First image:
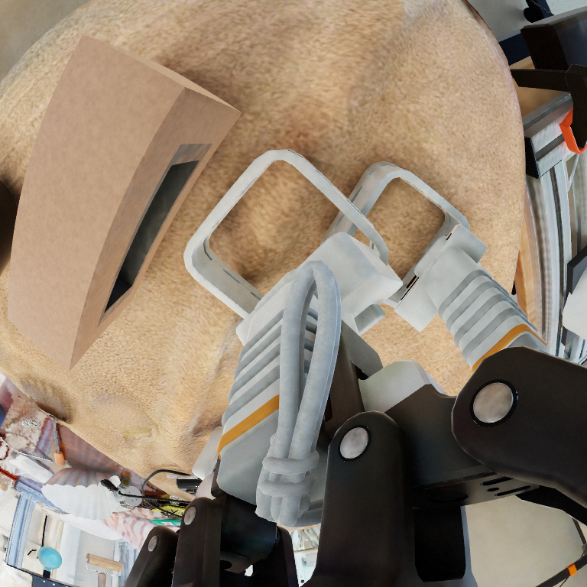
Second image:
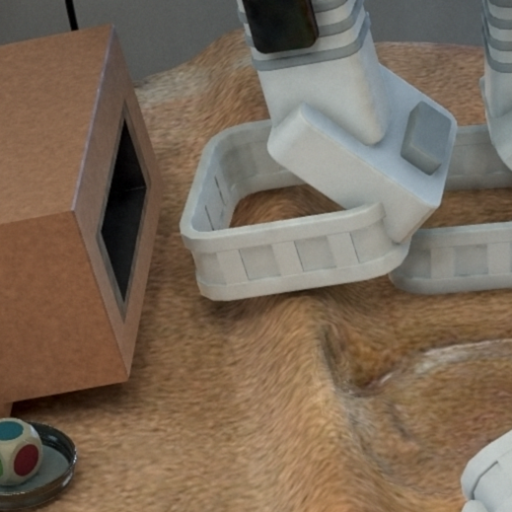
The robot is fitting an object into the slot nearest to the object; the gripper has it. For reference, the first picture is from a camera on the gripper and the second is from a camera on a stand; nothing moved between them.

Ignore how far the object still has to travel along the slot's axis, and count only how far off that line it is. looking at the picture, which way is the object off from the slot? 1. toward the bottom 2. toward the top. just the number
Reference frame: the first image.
2
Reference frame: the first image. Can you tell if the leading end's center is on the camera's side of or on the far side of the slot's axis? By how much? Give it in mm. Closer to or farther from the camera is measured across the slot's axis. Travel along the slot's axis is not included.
10.8 mm to the far side
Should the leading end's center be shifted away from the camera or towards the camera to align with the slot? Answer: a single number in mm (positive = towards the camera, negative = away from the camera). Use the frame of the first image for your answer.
10.8
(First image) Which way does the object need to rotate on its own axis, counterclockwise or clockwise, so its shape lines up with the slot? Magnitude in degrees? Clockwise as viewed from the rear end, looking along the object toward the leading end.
1° clockwise
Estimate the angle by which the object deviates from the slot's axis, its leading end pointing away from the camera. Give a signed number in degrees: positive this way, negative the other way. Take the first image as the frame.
-1
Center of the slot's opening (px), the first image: (145, 238)
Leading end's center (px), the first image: (226, 197)
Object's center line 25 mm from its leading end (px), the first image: (265, 231)
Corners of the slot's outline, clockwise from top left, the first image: (171, 165), (199, 160), (132, 285), (103, 313)
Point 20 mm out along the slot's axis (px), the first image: (180, 263)
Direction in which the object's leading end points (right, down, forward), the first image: [-0.73, -0.62, -0.27]
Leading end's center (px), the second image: (201, 216)
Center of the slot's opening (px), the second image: (124, 209)
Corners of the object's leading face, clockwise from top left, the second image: (205, 139), (226, 201), (197, 295), (175, 231)
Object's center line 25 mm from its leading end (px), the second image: (268, 205)
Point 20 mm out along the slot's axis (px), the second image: (179, 198)
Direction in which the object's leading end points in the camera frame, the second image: [-0.94, 0.14, 0.31]
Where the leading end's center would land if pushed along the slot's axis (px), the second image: (151, 225)
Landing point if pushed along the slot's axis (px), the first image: (195, 176)
